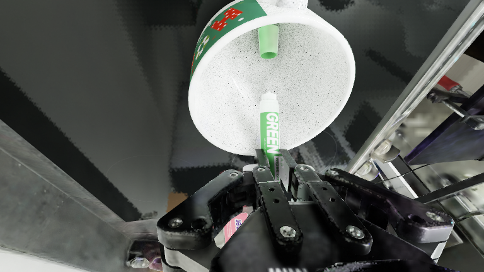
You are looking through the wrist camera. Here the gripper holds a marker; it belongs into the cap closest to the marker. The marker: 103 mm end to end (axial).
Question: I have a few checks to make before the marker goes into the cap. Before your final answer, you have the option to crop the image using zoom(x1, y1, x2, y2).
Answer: zoom(190, 10, 320, 140)
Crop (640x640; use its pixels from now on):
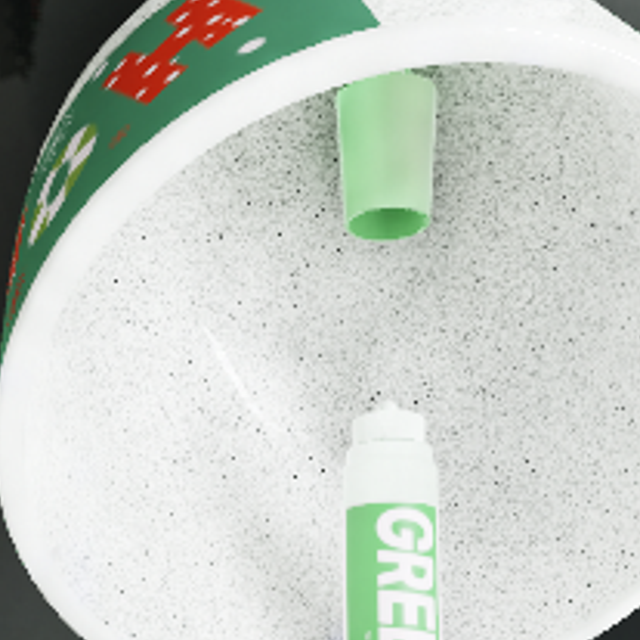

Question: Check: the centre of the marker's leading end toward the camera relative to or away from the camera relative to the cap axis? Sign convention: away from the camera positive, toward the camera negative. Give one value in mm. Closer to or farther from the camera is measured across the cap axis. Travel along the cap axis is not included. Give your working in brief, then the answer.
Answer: Leading end at [387, 401], cap at [386, 224]
Gap along the axis ≈ 31.7 mm
Pushed straight in, it lands at [387, 234]
Its miss has a component of 10.5 px away from the camera
Scale that way ≈ 2.17 px/mm
Offset = 10.5 / 2.17 = 4.8 mm
Final answer: 4.8

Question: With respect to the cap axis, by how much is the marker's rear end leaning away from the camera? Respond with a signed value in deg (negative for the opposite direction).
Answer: -5

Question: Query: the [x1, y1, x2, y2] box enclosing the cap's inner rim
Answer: [348, 207, 426, 240]

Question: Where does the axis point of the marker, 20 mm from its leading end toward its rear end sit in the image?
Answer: [389, 505]

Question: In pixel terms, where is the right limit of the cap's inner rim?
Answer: [426, 222]

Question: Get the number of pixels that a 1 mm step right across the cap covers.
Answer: 5.5

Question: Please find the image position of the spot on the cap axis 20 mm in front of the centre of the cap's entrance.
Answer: [387, 332]

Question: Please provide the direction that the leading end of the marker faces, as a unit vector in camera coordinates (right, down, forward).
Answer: [0.00, -1.00, 0.08]

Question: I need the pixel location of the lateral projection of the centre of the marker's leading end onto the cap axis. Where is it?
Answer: [387, 396]
